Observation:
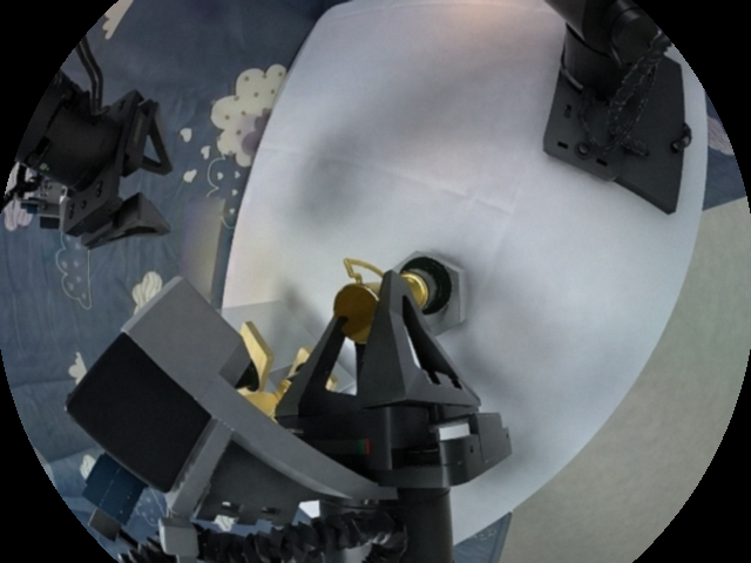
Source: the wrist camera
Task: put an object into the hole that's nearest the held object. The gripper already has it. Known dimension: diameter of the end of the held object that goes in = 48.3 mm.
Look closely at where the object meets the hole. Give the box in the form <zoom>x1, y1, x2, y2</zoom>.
<zoom>270, 170, 480, 380</zoom>
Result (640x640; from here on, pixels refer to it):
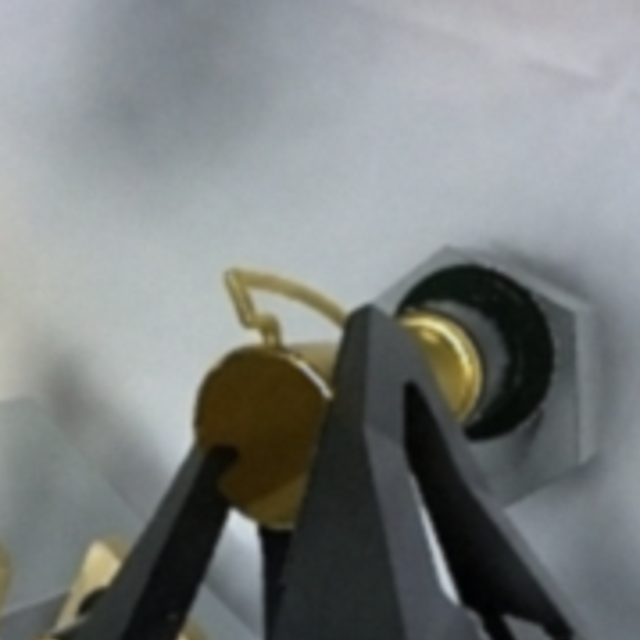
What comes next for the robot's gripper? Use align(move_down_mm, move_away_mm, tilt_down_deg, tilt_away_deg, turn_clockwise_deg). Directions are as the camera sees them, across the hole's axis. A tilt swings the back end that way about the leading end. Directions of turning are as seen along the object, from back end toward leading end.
align(9.0, 10.2, -4, 0, 0)
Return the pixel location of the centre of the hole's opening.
(454, 391)
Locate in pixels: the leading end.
(469, 353)
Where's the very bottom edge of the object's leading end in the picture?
(494, 439)
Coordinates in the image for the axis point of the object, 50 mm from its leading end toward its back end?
(387, 388)
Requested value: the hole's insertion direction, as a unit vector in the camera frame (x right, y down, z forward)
[0.53, -0.06, 0.85]
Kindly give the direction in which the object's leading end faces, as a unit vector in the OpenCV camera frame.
[0.51, -0.13, 0.85]
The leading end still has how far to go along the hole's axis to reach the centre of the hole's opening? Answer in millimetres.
Hard to tell from this far: about 0 to 18 mm. A closer look would help.
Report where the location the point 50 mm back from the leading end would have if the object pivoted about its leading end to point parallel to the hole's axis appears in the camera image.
(383, 372)
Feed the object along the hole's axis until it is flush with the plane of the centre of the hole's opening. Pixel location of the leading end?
(478, 351)
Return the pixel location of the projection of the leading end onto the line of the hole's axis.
(444, 395)
